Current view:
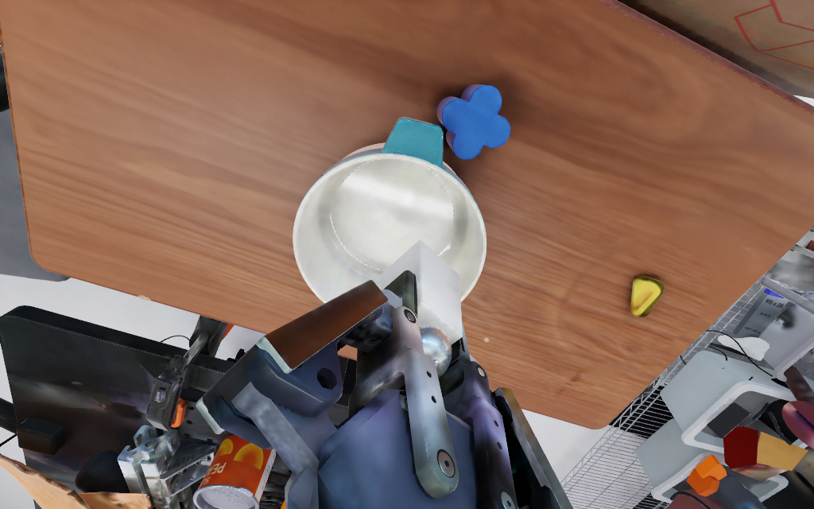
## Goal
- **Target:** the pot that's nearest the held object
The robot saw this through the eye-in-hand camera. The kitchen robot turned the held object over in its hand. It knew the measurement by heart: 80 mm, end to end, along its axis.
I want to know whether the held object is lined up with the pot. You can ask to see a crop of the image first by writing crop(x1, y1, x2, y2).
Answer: crop(210, 0, 610, 400)
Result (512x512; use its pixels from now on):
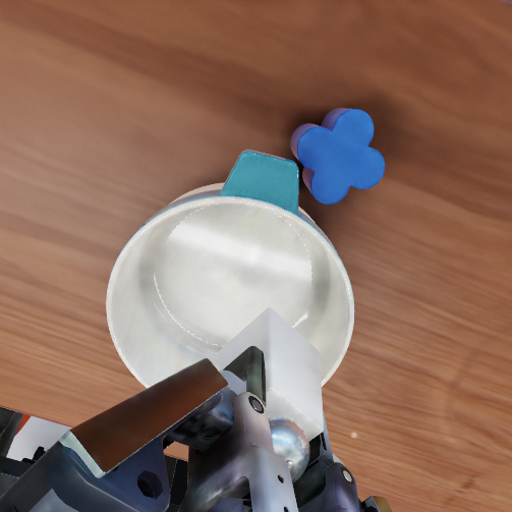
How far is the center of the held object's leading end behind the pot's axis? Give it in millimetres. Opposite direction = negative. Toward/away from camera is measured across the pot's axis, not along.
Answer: 8
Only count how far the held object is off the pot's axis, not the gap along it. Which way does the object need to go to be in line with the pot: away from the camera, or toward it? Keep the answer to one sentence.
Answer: It needs to go toward the camera.
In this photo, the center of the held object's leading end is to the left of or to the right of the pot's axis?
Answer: right
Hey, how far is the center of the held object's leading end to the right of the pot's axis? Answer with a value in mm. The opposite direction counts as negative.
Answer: 19
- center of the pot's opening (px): (230, 323)
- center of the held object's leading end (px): (268, 351)
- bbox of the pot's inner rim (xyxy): [111, 203, 349, 416]
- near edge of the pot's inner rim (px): (232, 203)
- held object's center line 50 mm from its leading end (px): (271, 418)
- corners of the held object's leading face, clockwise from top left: (217, 351), (269, 304), (320, 351), (268, 393)
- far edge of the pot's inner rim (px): (229, 416)
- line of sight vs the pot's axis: 28.0 deg
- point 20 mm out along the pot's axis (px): (228, 343)
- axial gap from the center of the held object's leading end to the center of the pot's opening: 12 mm
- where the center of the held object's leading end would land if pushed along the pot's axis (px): (268, 339)
